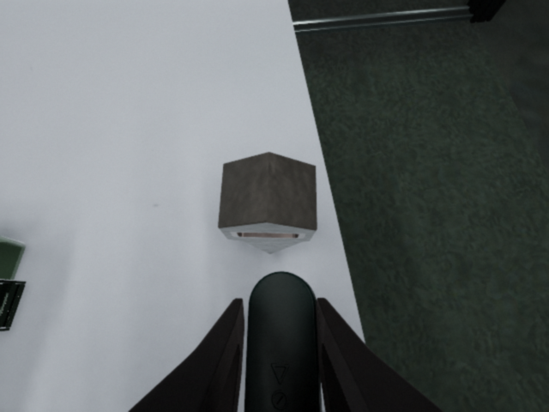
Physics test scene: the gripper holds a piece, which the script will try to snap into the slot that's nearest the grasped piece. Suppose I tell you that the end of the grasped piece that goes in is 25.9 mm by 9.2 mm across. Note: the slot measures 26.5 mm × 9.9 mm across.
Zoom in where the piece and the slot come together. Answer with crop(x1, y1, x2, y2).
crop(150, 142, 420, 412)
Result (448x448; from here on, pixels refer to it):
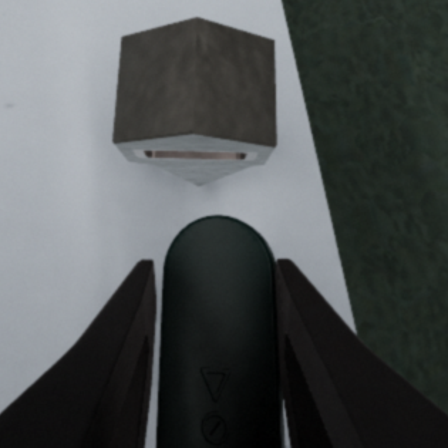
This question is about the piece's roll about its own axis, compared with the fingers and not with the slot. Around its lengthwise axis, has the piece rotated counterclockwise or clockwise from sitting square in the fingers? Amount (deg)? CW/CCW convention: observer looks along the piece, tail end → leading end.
counterclockwise, 15 degrees
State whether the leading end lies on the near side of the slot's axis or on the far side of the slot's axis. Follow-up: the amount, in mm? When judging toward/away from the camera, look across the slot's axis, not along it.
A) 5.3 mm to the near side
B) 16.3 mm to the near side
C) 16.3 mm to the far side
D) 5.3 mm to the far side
A
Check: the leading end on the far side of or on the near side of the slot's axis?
near side
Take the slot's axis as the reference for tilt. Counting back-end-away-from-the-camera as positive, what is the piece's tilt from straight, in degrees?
-2 degrees
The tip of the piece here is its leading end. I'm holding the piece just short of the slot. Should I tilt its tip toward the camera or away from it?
Toward the camera.
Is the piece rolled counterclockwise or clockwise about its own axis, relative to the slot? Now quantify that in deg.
counterclockwise, 15 degrees
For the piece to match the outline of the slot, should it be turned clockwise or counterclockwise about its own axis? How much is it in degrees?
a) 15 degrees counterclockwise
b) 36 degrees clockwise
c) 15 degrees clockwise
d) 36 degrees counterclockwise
c
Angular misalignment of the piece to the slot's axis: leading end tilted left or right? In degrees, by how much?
left, 1 degree
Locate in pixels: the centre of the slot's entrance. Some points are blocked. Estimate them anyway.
(195, 155)
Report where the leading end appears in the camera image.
(220, 216)
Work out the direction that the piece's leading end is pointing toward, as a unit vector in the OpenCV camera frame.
[0.01, -0.94, 0.33]
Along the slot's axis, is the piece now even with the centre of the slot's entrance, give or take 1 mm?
no
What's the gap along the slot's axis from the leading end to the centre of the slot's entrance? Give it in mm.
16.1 mm
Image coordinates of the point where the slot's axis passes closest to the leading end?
(193, 217)
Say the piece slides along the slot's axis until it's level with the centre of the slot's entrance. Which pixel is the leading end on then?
(221, 151)
